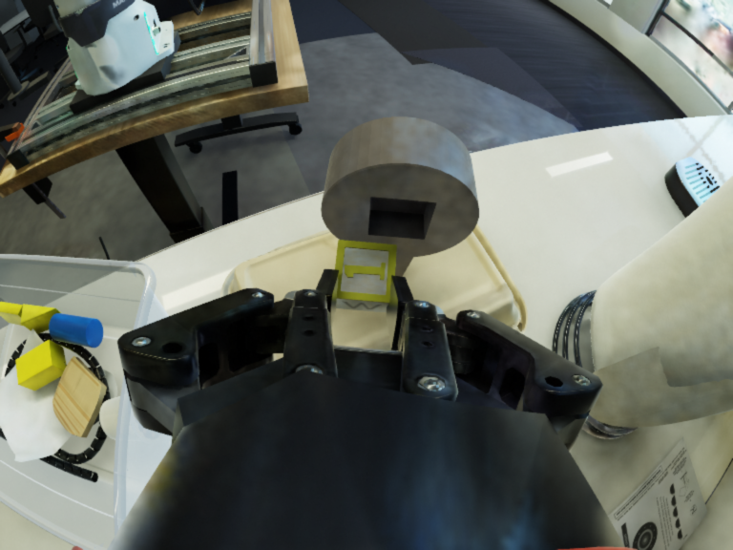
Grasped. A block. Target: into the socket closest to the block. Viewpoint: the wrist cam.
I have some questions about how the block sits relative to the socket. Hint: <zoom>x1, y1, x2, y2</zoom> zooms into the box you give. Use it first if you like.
<zoom>230, 130, 470, 370</zoom>
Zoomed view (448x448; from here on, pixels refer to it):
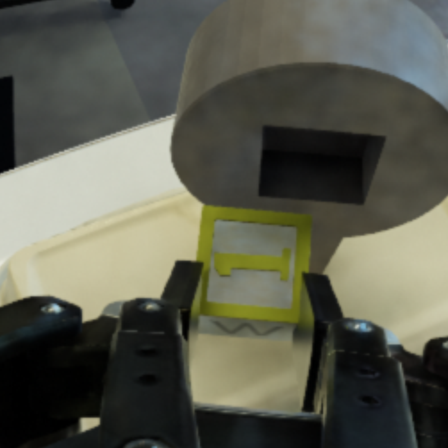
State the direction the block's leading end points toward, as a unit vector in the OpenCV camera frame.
[0.08, -0.96, 0.26]
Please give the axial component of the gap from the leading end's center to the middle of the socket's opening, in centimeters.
1.2 cm
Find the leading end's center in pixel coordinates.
(255, 228)
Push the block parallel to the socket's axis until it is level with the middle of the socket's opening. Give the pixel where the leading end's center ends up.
(257, 193)
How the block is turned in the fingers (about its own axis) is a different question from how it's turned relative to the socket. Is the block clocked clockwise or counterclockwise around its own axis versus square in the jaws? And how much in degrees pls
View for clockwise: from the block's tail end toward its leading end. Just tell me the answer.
Counterclockwise, 1.9°
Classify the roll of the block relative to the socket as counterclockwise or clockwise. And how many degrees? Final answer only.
Clockwise, 0.9°
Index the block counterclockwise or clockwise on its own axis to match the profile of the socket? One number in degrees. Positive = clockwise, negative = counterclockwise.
-0.9
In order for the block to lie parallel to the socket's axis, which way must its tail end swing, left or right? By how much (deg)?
Right, 1.1°
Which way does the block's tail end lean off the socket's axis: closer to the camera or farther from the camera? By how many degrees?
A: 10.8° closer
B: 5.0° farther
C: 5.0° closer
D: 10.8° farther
D
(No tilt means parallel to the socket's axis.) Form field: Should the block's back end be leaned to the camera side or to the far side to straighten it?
The back end should be leaned 10.8° to the camera side.
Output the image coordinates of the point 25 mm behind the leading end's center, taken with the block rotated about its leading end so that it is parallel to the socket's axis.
(248, 310)
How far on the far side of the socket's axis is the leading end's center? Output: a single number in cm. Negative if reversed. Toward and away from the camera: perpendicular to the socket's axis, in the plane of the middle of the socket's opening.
1.5
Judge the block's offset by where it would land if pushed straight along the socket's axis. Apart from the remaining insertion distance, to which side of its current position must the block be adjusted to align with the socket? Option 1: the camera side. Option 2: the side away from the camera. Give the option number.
1
